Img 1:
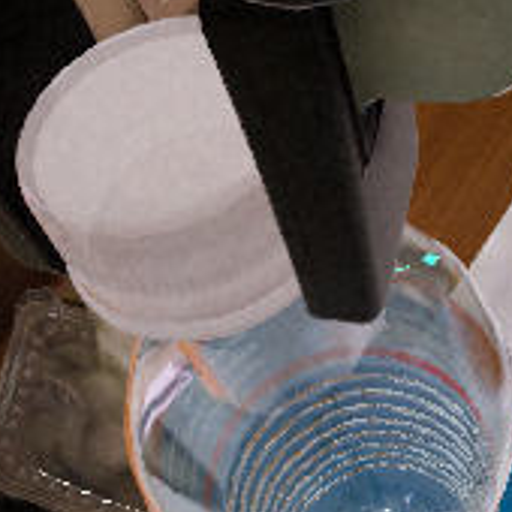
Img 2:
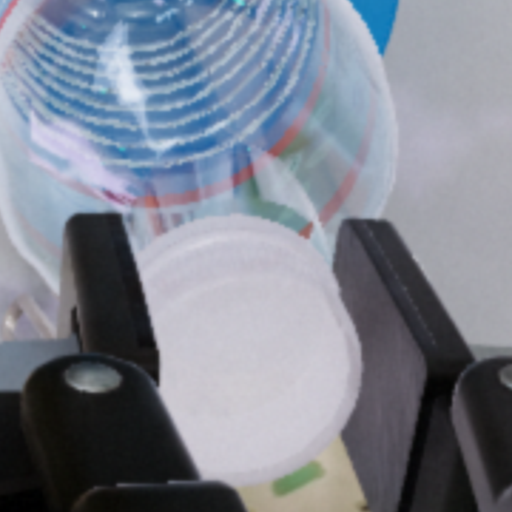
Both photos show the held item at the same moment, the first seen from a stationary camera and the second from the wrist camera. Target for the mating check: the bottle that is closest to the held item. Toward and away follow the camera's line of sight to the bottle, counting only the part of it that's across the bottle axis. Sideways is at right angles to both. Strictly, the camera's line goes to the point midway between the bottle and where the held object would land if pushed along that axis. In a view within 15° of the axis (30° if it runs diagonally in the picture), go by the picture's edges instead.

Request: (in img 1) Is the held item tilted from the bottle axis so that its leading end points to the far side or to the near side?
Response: near side
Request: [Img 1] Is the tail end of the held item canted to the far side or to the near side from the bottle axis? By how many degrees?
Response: far side, 3°
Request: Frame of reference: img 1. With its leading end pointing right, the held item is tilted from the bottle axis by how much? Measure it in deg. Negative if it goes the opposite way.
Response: -3
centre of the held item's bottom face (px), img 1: (200, 216)
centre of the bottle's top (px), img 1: (248, 244)
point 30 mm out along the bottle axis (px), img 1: (147, 37)
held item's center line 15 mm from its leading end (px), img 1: (151, 108)
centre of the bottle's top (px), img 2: (239, 289)
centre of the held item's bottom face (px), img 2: (224, 327)
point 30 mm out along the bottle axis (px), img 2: (283, 424)
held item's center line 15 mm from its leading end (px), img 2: (245, 386)
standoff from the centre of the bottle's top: 7 mm
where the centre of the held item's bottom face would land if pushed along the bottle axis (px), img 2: (215, 299)
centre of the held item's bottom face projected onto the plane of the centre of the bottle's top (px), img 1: (220, 252)
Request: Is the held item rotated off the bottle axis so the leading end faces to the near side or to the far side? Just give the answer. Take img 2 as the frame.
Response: far side
